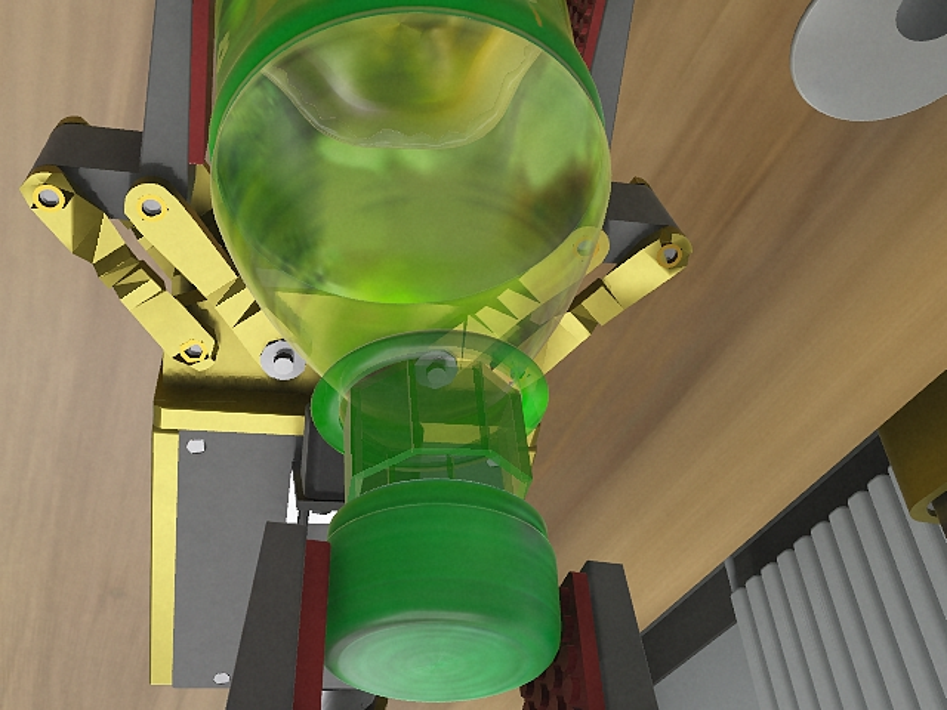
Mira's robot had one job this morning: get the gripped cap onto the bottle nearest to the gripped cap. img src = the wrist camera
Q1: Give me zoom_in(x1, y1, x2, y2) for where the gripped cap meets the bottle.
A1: zoom_in(240, 330, 620, 710)
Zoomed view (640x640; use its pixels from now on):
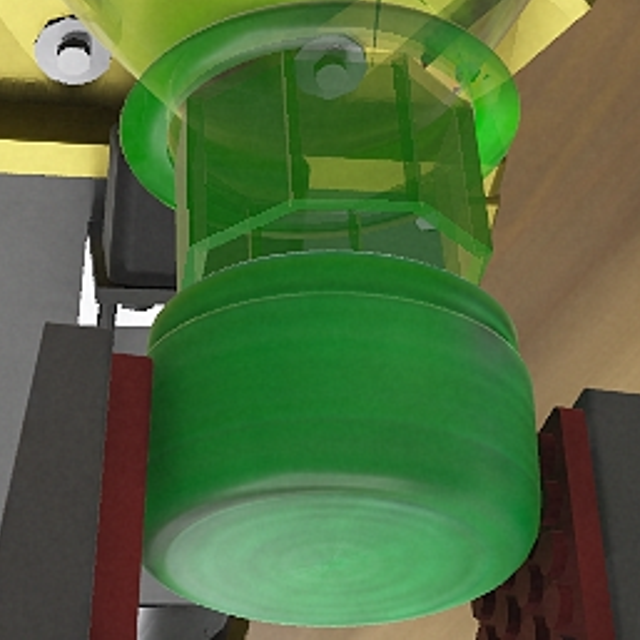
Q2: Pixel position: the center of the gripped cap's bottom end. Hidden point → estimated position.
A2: [333, 345]
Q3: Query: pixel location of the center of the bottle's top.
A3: [333, 281]
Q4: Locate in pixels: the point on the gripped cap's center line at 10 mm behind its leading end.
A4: [332, 468]
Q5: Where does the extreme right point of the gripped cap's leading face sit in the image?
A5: [517, 342]
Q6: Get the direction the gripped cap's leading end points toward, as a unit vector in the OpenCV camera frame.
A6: [-0.01, -0.78, 0.63]
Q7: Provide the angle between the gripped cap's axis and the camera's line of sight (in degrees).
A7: 61
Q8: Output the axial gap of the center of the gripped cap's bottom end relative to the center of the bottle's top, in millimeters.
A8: 3.5
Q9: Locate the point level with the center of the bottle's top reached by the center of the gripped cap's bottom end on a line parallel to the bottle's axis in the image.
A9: [330, 304]
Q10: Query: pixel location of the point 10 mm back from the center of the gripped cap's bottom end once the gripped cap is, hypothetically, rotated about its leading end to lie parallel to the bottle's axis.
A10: [343, 468]
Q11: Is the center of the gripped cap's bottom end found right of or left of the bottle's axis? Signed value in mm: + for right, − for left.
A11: -0.4
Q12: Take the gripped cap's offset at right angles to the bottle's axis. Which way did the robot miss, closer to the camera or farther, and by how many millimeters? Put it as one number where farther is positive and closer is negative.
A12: +3.5 mm
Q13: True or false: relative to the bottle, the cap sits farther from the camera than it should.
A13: True
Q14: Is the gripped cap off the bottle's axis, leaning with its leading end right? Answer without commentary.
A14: yes
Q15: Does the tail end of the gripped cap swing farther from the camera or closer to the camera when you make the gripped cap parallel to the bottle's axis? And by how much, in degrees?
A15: 1 deg farther
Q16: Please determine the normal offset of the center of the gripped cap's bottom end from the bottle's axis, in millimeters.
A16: 3.6
